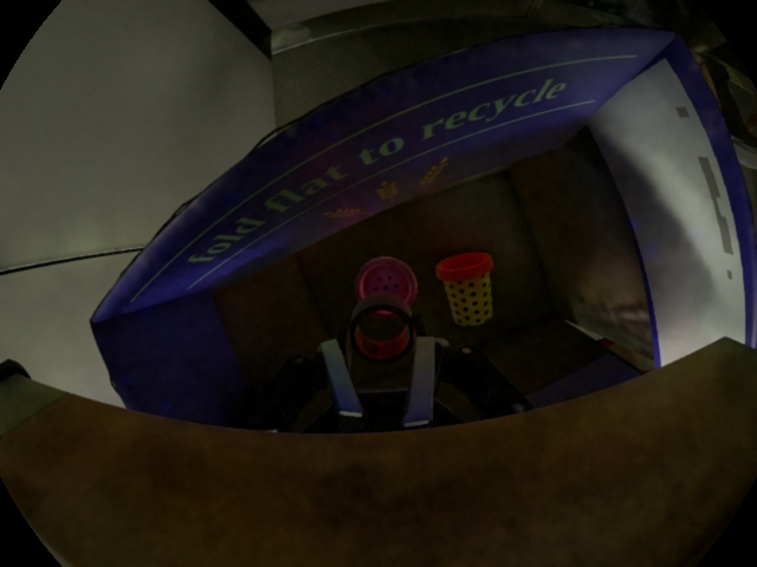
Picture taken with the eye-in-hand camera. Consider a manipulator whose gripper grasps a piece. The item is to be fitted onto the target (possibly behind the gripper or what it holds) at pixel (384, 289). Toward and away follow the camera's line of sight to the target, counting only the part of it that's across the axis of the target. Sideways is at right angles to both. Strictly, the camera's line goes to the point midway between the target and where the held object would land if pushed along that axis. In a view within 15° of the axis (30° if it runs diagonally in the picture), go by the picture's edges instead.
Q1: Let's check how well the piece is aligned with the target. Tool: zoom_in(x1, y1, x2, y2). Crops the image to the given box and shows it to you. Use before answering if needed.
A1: zoom_in(330, 220, 530, 420)
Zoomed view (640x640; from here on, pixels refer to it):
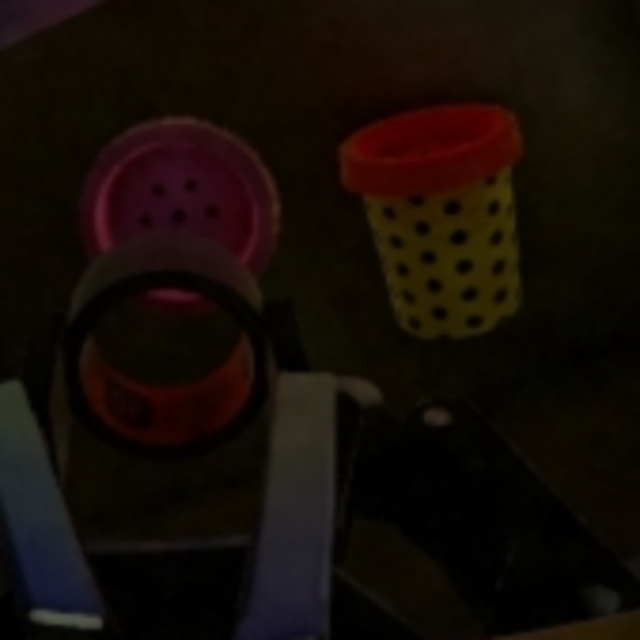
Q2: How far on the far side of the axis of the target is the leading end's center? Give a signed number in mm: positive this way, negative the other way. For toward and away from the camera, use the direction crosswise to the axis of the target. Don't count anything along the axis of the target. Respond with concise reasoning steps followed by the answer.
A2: Leading end at (167, 320), target at (175, 222)
Gap along the axis ≈ 16.1 mm
Pushed straight on, it lands at (174, 301)
Its miss has a component of 72.6 px to the far side
Scale that way ≈ 3.83 px/mm
Offset = 72.6 / 3.83 = 19.0 mm
Final answer: 19.0
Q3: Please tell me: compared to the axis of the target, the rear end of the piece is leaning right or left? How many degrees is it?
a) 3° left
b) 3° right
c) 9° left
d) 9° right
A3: d
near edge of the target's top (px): (215, 131)
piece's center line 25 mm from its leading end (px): (167, 368)
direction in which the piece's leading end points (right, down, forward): [0.01, -0.29, 0.96]
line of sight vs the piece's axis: 24°
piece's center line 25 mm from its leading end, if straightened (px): (153, 355)
